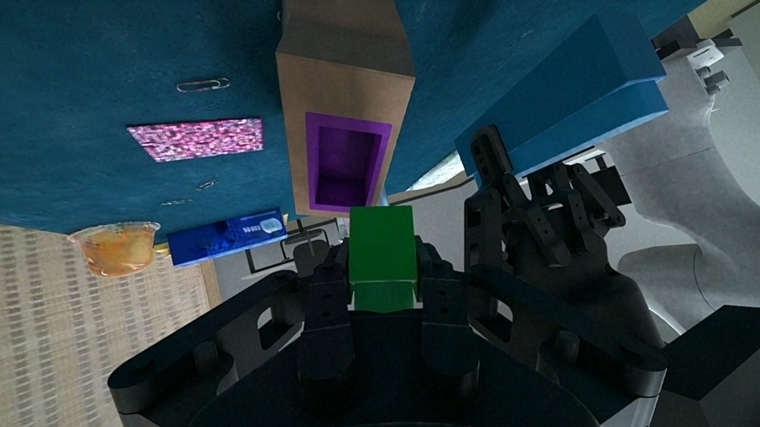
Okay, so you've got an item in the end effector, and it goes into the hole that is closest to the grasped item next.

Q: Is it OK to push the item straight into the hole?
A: No. Tilt the item's rear end 16 degrees towards the camera, pivoting on its leading end. Roll it 12 degrees clockwise, as seen from its rear end. Shift the item 23.2 mm left and 11.7 mm towards the camera. Then push it straight in.
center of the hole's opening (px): (343, 174)
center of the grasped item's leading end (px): (381, 224)
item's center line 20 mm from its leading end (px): (382, 257)
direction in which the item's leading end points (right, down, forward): [-0.03, -0.94, 0.33]
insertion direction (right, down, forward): [-0.03, -0.82, 0.58]
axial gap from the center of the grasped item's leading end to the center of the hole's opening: 29.0 mm
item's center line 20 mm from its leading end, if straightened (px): (382, 254)
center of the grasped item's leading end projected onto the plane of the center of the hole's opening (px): (379, 187)
